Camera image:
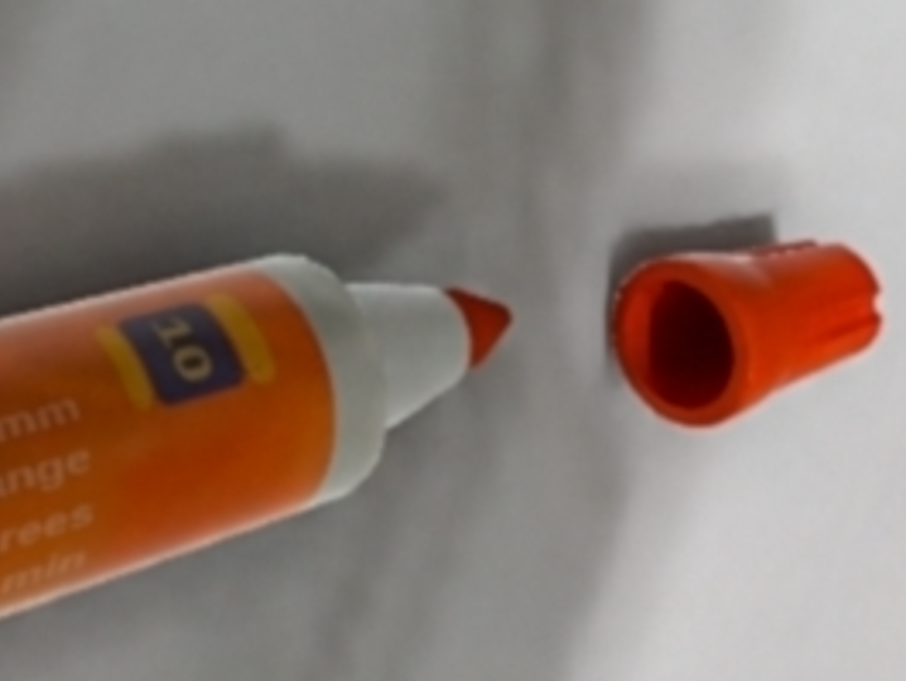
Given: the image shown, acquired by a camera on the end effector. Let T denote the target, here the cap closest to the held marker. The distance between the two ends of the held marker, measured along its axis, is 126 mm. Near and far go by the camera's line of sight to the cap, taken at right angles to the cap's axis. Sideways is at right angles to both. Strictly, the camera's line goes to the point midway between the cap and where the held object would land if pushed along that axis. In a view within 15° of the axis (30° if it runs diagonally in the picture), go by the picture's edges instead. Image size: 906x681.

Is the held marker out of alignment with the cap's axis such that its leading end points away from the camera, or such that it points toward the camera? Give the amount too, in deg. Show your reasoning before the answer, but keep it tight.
If it were straight, the held marker would be seen about 40° from end-on
It's seen about 43° from end-on
Its tail end leans 43 - 40 = 3° away from the camera, so its leading end points toward the camera
=> toward, 3 deg
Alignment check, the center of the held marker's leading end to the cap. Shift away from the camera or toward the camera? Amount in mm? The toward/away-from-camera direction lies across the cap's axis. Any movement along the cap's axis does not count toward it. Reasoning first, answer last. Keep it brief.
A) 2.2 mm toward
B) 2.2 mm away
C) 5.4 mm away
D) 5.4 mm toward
Leading end at (508, 314), cap at (678, 343)
Gap along the axis ≈ 27.8 mm
Pushed straight in, it lands at (703, 264)
Its miss has a component of 50.5 px toward the camera
Scale that way ≈ 9.31 px/mm
Offset = 50.5 / 9.31 = 5.4 mm
=> C
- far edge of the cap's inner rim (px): (629, 356)
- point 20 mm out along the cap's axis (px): (541, 386)
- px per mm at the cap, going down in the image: 12.0
